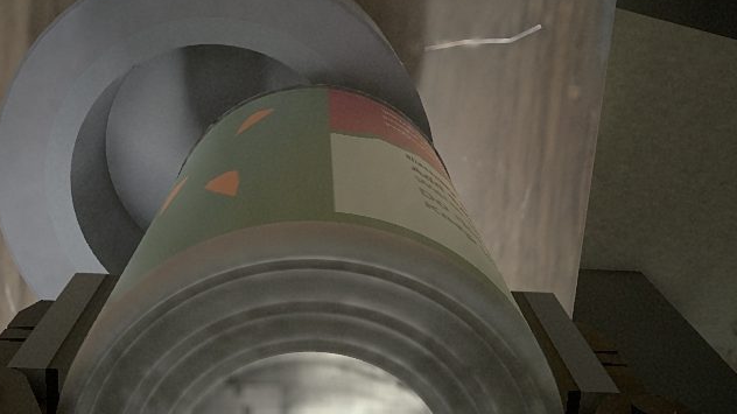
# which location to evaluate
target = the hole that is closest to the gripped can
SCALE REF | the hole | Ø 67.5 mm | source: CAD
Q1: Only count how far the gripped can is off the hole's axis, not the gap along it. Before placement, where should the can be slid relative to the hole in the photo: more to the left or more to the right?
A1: It should be slid more to the left.
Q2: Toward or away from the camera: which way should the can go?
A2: Toward the camera
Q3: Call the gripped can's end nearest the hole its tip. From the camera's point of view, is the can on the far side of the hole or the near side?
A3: The far side
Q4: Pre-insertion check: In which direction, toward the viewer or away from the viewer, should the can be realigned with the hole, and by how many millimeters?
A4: Toward the viewer, 2.7 mm
